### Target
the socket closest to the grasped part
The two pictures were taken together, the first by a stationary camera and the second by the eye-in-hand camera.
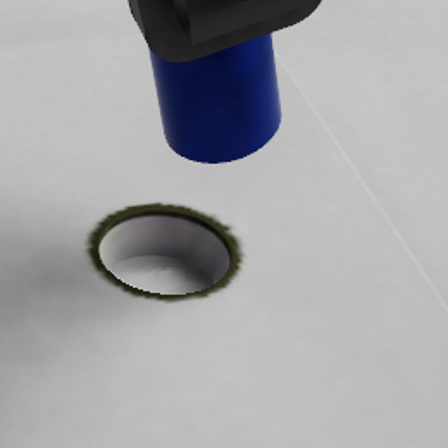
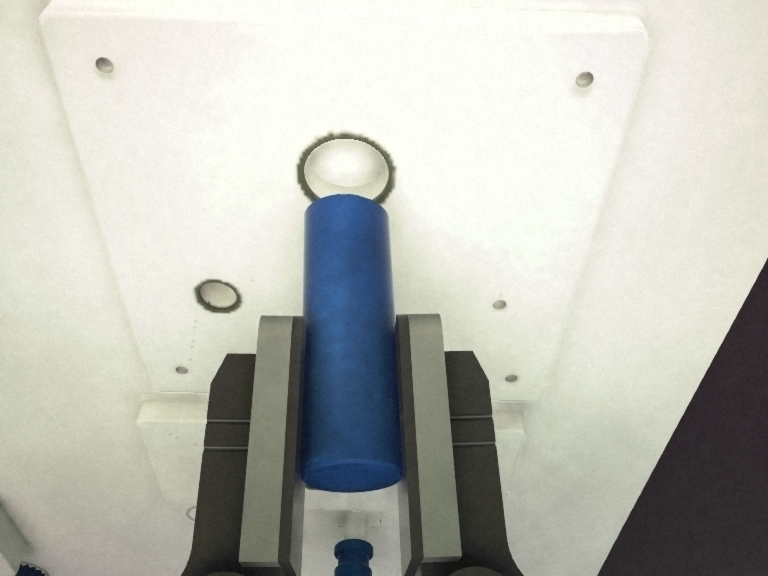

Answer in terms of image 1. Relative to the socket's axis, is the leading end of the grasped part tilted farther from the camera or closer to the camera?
farther

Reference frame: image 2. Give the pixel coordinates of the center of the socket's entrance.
(346, 175)

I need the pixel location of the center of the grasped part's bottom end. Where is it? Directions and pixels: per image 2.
(346, 216)

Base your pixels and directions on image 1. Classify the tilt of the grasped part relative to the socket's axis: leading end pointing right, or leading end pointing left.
right

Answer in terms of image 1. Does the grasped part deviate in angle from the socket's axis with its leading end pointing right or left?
right

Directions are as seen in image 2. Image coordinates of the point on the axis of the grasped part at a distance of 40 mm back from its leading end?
(350, 422)

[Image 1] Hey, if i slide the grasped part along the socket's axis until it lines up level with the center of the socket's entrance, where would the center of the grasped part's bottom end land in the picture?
(208, 250)

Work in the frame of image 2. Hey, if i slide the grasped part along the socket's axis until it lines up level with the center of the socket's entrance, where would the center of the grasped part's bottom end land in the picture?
(351, 152)

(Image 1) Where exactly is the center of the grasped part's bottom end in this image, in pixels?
(223, 125)

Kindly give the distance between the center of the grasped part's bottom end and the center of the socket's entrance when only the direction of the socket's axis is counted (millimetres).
20.8 mm

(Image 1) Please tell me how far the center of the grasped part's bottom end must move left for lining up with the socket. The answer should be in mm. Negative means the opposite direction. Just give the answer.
5.9

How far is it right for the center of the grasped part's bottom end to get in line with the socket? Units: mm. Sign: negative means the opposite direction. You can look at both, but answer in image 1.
-5.9

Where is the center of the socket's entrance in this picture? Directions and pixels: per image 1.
(164, 250)

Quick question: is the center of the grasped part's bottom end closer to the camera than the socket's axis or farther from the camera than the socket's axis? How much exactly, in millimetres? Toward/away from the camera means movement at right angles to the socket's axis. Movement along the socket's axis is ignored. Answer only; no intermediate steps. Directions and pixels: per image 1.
farther, 1.2 mm

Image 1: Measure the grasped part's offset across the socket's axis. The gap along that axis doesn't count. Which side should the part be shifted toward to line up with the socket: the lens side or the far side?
the lens side

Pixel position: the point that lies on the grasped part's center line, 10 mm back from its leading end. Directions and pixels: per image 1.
(214, 67)

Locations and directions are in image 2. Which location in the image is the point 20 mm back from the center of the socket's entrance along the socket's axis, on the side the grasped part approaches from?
(341, 238)

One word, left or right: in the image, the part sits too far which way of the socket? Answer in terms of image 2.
right

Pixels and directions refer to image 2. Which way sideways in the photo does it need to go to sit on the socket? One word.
left
